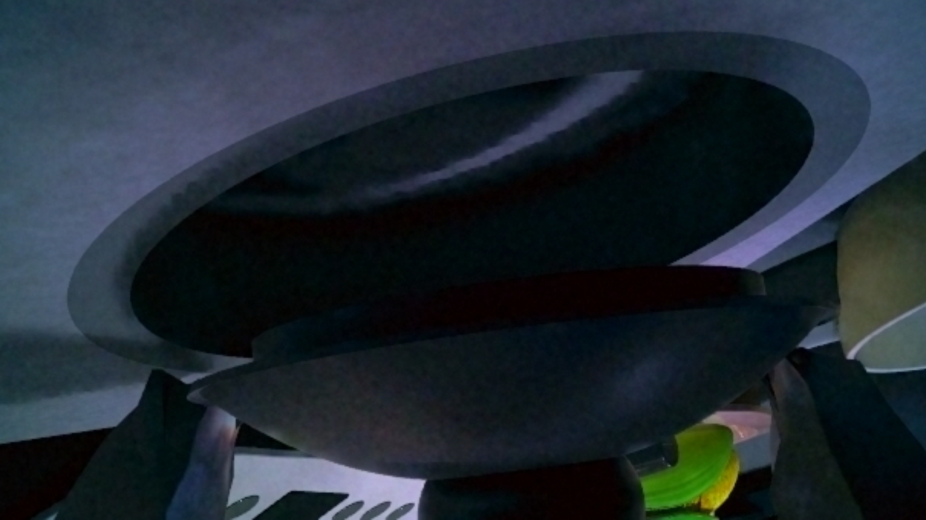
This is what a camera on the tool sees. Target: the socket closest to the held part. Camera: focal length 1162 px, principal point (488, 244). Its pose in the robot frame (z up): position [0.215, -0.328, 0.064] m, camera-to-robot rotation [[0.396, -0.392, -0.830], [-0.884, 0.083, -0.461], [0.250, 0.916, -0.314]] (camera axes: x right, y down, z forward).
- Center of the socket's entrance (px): (481, 245)
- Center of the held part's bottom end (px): (507, 317)
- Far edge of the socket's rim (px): (503, 325)
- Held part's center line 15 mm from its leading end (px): (529, 479)
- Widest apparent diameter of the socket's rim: 705 px
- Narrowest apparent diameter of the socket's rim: 231 px
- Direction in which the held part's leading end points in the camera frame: [-0.13, -0.98, 0.18]
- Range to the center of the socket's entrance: 10.7 cm
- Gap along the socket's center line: 6.2 mm
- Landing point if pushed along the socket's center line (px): (491, 256)
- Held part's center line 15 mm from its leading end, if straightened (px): (550, 474)
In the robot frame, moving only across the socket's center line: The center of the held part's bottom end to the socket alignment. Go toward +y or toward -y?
+y
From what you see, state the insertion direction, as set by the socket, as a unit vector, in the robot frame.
[0.00, 0.00, -1.00]
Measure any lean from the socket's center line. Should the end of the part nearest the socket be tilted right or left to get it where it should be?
left
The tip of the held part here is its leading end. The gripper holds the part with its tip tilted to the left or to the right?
The tip is tilted to the right.
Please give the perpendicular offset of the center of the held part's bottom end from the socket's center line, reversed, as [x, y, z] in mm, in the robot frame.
[3.2, 2.5, 0.0]
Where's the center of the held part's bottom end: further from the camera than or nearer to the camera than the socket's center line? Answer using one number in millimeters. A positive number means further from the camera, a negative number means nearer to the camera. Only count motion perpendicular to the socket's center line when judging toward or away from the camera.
4.0
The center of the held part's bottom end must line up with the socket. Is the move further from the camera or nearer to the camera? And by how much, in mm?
Nearer, 4.0 mm
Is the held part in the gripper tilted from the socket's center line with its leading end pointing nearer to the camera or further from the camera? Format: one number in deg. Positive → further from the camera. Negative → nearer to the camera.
-8
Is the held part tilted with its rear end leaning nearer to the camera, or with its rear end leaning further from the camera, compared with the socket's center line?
Further
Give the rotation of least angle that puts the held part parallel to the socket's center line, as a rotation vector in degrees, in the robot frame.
[3, 10, 0]
